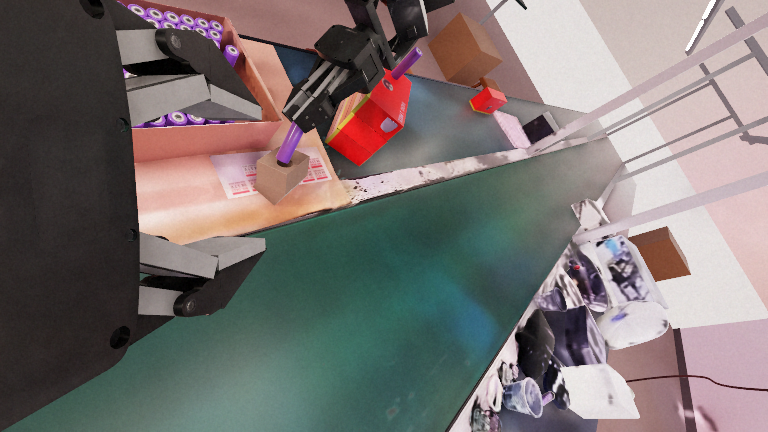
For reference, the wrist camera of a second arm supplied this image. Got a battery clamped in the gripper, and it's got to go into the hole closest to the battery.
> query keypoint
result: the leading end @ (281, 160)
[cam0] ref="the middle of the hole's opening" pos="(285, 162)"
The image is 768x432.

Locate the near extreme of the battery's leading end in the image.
(282, 162)
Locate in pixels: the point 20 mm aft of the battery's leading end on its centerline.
(288, 147)
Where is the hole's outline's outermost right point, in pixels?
(293, 163)
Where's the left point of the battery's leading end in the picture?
(275, 157)
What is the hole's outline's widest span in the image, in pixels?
17
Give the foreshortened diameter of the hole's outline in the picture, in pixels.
9
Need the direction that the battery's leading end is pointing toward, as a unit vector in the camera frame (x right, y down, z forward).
[-0.50, 0.85, 0.19]
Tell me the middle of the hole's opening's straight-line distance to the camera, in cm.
45.1 cm
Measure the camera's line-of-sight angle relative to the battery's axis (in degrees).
79
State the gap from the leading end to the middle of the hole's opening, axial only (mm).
5.4
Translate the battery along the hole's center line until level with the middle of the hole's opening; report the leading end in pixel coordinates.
(281, 163)
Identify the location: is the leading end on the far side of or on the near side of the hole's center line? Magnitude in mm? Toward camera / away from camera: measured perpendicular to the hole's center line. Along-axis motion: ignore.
Hard to tell from this view: probably between 8.0 mm to the near side and 3.0 mm to the far side. A closer look or another angle would help.
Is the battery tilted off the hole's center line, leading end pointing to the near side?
Yes
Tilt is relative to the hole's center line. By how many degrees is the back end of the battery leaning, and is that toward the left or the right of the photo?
20°, toward the right.
